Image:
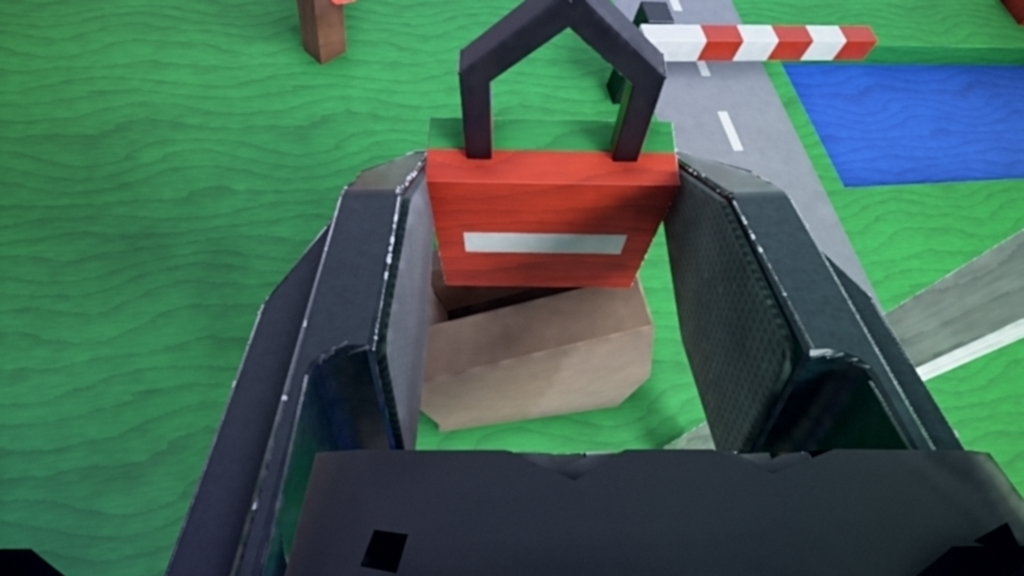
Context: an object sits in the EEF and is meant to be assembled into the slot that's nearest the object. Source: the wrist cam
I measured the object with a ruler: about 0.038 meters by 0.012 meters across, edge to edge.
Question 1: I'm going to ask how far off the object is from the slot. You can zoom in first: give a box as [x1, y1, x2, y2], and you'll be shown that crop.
[230, 0, 800, 570]
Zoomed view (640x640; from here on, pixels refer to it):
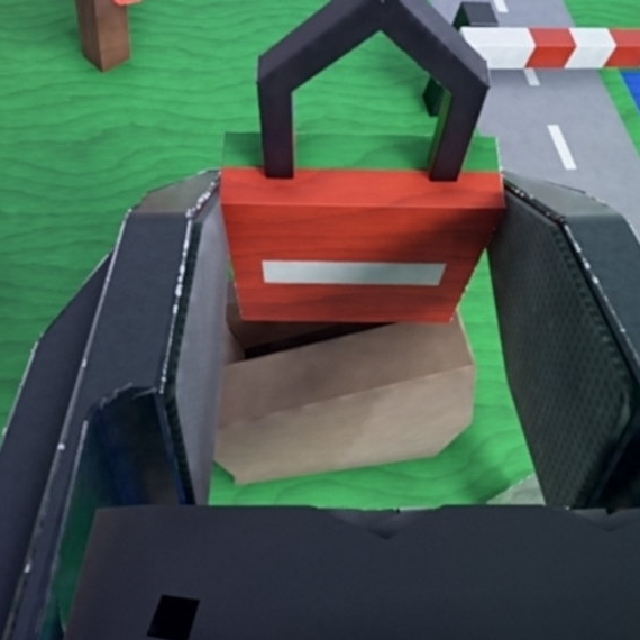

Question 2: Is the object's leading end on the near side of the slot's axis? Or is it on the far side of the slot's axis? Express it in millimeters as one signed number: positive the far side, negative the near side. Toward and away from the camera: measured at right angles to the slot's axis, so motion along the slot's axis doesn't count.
-3.4

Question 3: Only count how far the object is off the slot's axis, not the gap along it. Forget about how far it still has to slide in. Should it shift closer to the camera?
No

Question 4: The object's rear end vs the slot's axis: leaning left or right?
Right

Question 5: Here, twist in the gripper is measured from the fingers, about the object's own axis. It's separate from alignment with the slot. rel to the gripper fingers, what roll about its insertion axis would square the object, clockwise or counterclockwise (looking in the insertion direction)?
counterclockwise

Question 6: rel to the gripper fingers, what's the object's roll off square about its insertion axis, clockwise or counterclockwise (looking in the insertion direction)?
clockwise

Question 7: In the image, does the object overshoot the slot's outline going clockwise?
Yes.

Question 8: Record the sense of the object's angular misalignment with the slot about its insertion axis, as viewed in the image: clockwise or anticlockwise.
clockwise

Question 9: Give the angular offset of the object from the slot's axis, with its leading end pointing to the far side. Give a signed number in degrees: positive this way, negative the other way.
4

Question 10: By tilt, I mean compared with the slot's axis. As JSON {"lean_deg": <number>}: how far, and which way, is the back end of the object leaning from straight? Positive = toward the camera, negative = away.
{"lean_deg": 4}
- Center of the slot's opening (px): (312, 312)
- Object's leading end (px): (346, 292)
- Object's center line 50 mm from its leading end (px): (368, 107)
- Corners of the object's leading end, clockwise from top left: (245, 262), (446, 265), (450, 323), (241, 320)
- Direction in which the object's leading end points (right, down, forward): [-0.02, 0.40, 0.92]
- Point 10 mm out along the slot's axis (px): (303, 289)
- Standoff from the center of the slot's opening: 9.5 mm
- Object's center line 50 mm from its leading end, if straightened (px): (290, 105)
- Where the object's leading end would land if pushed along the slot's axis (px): (352, 314)
